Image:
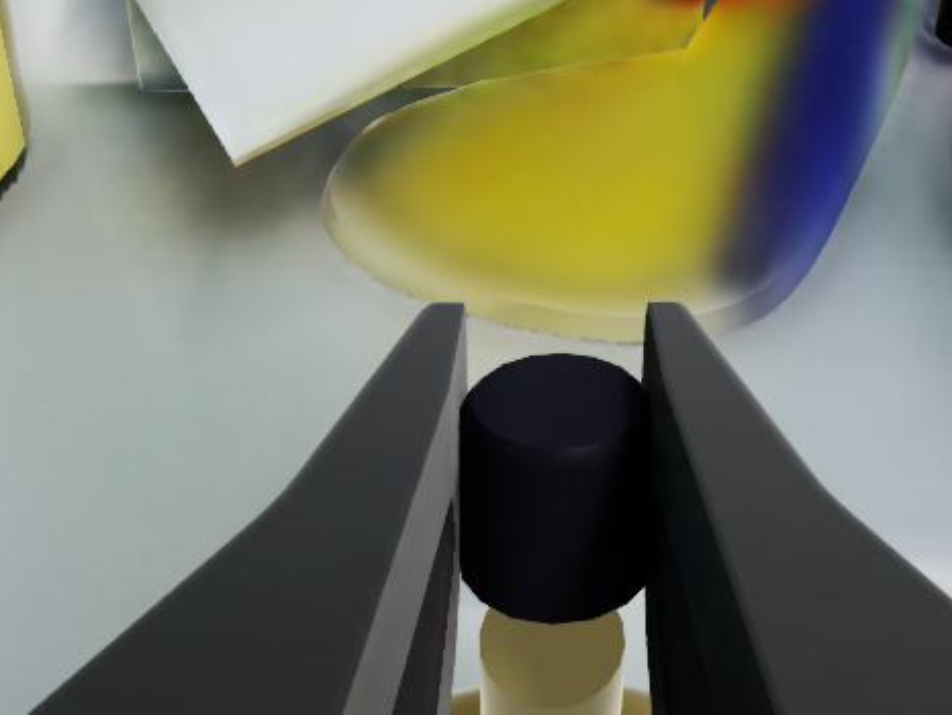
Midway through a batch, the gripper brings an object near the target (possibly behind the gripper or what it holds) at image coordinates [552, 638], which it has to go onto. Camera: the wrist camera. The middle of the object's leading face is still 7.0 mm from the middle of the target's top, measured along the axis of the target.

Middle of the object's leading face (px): (556, 561)
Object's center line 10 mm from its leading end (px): (558, 445)
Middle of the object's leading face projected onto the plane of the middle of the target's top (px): (555, 618)
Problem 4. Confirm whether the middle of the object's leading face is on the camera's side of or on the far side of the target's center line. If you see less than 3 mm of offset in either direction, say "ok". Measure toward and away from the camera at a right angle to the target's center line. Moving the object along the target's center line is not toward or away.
ok
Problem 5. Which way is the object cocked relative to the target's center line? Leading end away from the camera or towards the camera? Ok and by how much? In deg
16° towards
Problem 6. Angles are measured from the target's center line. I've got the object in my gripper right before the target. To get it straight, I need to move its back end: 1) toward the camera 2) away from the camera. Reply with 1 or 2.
1
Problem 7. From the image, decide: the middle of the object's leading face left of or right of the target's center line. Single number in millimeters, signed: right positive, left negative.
0.2
